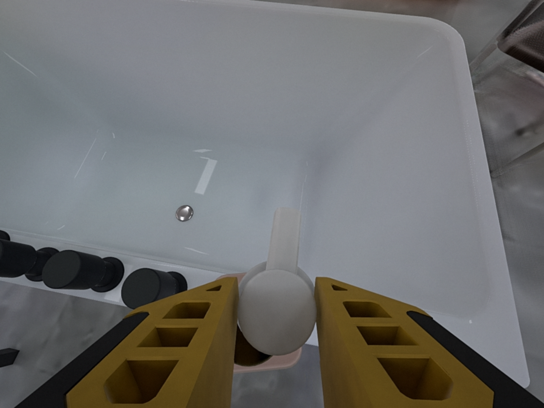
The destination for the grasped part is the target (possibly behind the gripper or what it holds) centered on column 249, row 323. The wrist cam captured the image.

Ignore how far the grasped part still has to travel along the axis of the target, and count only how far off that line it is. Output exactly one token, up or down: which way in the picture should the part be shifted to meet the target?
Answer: down
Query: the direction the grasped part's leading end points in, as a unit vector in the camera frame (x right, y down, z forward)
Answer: [0.01, 0.34, 0.94]
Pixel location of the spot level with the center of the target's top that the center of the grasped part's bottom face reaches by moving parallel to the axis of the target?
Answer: [275, 301]
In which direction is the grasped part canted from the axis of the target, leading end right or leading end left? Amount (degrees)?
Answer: 0°
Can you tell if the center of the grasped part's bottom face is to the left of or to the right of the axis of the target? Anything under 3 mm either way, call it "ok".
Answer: right
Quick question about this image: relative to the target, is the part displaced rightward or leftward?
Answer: It's displaced rightward.
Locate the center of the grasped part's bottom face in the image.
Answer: [276, 302]
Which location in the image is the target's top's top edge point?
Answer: [250, 284]
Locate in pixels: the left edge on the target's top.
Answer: [212, 323]
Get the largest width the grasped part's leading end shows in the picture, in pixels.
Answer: 91
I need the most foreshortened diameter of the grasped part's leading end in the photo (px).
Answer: 83
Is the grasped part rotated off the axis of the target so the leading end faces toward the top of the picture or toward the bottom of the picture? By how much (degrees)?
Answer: 2° up
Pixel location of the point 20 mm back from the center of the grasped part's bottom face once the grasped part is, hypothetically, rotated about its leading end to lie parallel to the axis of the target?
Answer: [276, 304]
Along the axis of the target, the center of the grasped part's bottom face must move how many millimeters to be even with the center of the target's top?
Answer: Can't tell exactly from nearly end-on: probably 13 to 28 mm. A side view would settle it.
